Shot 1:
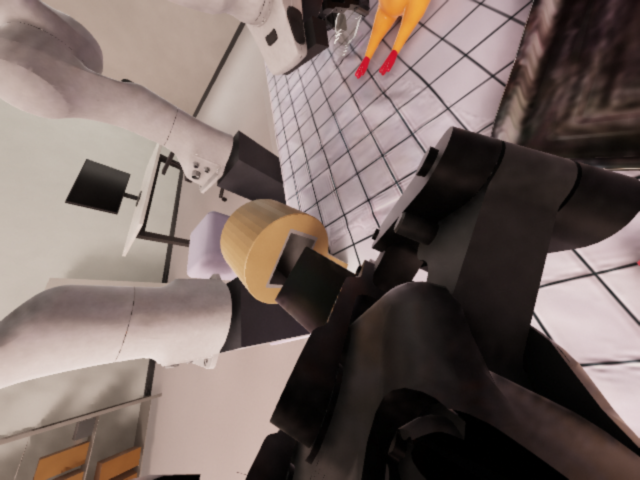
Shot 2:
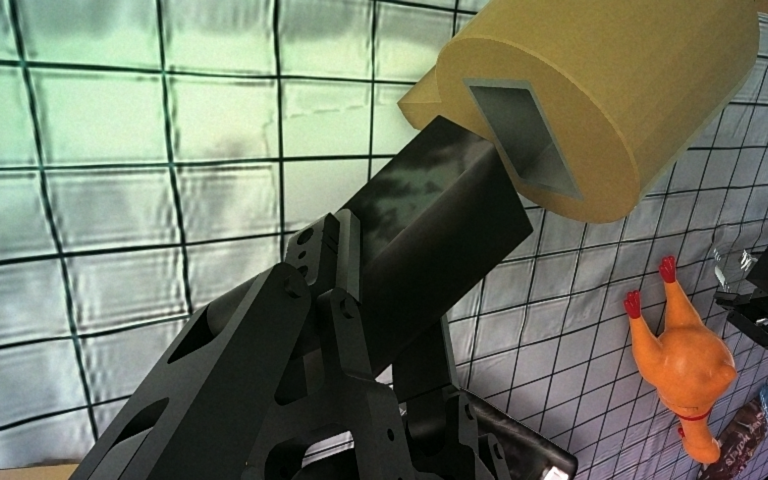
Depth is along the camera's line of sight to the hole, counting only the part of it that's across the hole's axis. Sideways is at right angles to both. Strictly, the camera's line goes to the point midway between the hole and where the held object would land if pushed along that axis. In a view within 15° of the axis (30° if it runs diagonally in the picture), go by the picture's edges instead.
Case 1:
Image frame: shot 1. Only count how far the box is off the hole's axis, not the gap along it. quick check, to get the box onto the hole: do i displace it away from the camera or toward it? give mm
away from the camera, 3 mm
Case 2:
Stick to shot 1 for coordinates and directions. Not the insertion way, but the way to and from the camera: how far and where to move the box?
3 mm farther from the camera
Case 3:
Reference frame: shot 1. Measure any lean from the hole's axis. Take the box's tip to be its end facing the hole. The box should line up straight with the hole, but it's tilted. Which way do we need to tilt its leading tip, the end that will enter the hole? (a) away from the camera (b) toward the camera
a
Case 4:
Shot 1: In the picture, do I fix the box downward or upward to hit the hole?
Fix it upward in the picture.
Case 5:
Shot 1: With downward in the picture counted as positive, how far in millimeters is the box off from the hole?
+6 mm
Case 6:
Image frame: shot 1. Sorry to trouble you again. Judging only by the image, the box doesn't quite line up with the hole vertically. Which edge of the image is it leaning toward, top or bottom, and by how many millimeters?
Bottom, 6 mm
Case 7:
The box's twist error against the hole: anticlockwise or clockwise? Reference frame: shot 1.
The twist error is clockwise.
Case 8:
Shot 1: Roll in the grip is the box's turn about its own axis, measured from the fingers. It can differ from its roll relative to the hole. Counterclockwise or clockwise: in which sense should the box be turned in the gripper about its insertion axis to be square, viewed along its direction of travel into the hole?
Counterclockwise
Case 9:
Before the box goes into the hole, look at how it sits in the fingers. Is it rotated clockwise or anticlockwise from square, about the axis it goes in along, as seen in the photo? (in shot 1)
It's rotated clockwise from square.
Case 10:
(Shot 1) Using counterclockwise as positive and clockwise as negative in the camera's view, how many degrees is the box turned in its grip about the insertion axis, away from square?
-10°
